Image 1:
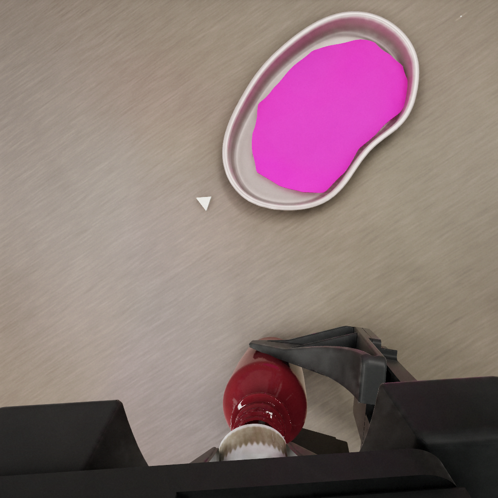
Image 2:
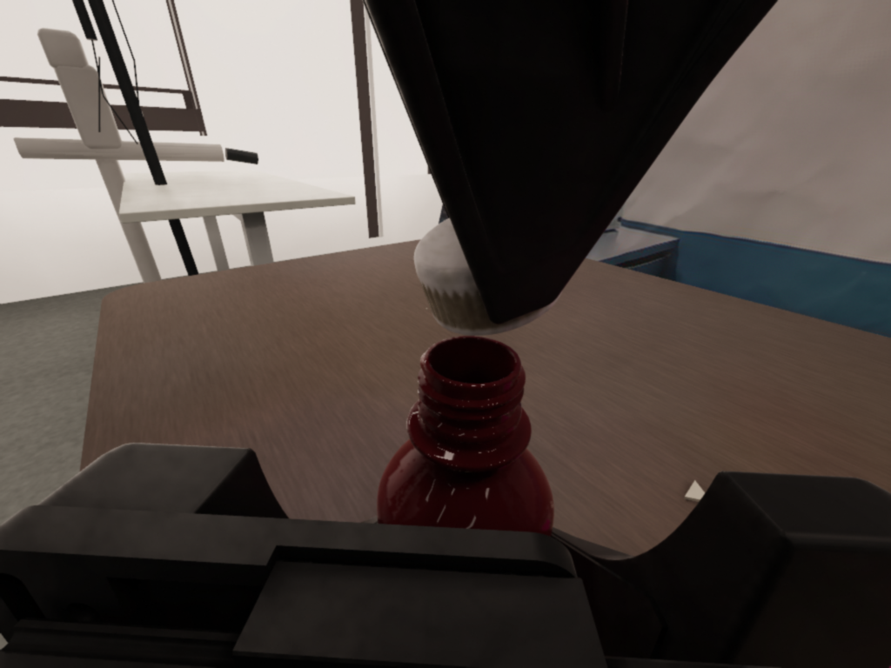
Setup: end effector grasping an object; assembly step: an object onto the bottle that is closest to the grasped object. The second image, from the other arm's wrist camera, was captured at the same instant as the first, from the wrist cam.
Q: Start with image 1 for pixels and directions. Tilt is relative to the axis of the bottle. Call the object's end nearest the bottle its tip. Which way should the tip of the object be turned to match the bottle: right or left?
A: Right
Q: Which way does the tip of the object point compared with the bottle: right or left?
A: Left
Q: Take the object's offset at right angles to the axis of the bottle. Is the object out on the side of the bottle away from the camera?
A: No
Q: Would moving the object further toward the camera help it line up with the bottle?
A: No
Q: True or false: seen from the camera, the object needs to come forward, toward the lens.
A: False
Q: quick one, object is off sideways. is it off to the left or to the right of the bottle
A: to the left
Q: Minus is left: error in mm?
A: -1.2 mm
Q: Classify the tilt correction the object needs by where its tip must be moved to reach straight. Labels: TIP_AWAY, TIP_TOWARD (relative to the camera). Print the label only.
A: TIP_AWAY
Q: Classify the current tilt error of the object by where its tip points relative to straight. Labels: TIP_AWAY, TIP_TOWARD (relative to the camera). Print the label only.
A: TIP_TOWARD
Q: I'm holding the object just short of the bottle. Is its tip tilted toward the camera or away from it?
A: Toward the camera.
